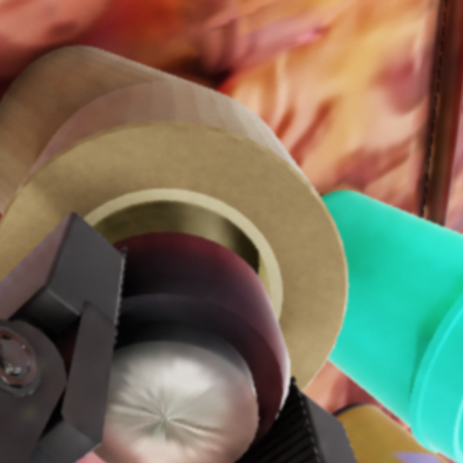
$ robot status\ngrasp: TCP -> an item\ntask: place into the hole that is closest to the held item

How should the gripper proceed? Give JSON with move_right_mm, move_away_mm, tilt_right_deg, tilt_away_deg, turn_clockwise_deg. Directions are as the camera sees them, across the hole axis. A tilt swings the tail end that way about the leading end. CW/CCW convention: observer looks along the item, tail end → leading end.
{"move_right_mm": -0.4, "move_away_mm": -0.1, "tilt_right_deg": 2, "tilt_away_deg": -6, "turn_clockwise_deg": 0}
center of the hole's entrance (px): (165, 298)
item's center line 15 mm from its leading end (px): (165, 405)
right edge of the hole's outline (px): (270, 297)
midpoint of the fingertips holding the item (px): (168, 345)
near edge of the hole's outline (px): (163, 200)
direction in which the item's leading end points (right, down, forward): [0.07, -0.37, 0.92]
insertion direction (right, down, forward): [0.04, -0.28, 0.96]
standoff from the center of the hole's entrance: 6.0 mm
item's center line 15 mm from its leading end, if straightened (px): (169, 394)
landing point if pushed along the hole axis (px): (167, 298)
